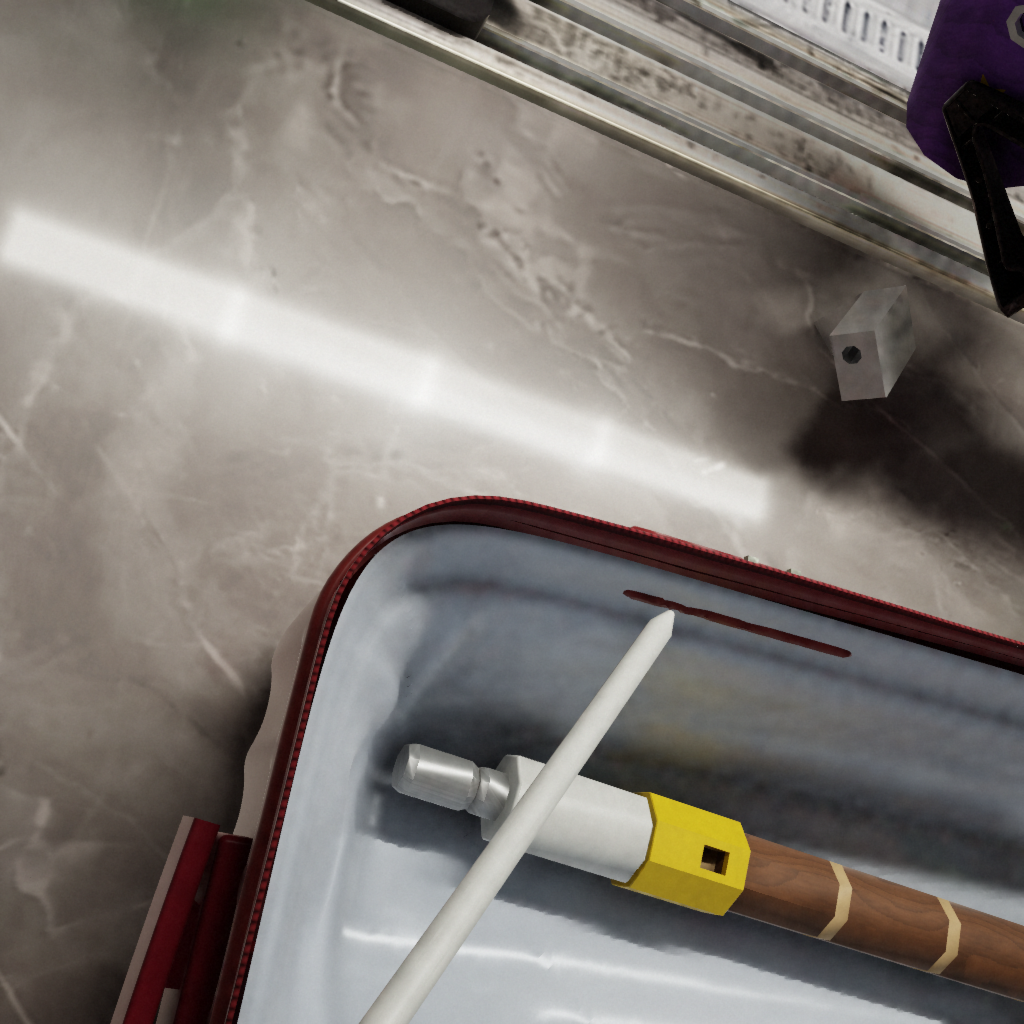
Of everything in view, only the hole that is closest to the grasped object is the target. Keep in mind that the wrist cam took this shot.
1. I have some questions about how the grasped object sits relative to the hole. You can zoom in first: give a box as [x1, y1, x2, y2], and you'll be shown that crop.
[500, 290, 980, 770]
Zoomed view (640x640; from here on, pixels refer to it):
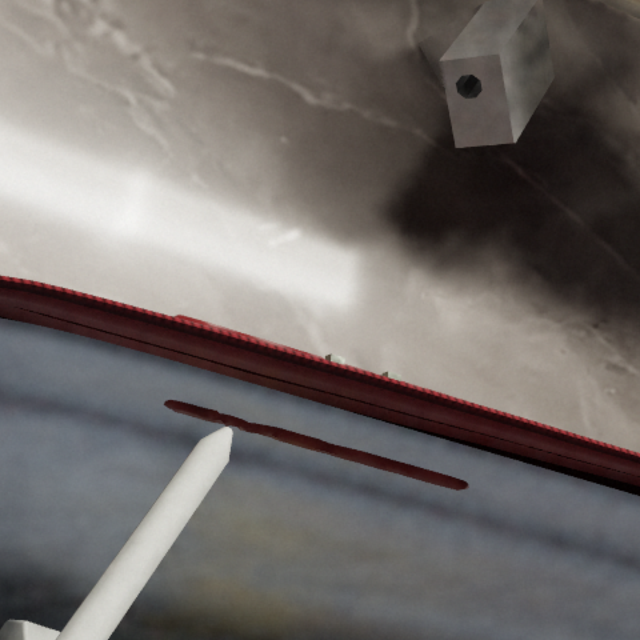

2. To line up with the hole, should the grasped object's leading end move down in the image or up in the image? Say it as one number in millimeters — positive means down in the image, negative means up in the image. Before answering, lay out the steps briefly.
Leading end at [227, 430], hole at [468, 86]
Gap along the axis ≈ 183.5 mm
Pushed straight in, it lands at [483, 69]
Its miss has a component of 19.8 px up in the image
Scale that way ≈ 3.46 px/mm
Offset = 19.8 / 3.46 = 5.7 mm
=> 5.7

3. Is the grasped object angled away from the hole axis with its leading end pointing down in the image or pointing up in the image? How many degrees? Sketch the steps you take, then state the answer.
Leading end at [227, 430]
50 mm back along its center line: [108, 600]
If it were straight, that would be at [103, 605]
The difference has a component of 6.6 px up in the image
At about 4.85 px/mm, that's 6.6 / 4.85 = 1.4 mm
Its tail end leans asin(1.4 / 50) = 2° that way, so its leading end points down in the image
=> Down, 2 degrees

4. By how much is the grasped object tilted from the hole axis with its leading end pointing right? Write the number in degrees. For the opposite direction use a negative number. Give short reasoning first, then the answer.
Leading end at [227, 430]
50 mm back along its center line: [108, 600]
If it were straight, that would be at [103, 605]
The difference has a component of 5.0 px right
At about 6.35 px/mm, that's 5.0 / 6.35 = 0.8 mm
Its tail end leans asin(0.8 / 50) = 1° that way, so its leading end points left
=> -1

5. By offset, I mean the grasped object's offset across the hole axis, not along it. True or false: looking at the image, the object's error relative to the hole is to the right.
True

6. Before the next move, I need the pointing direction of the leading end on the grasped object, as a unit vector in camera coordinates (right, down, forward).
[0.47, -0.45, 0.76]

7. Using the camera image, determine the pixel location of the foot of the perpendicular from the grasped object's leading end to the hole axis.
[209, 451]

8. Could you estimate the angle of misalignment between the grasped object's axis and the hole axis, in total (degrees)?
2 degrees
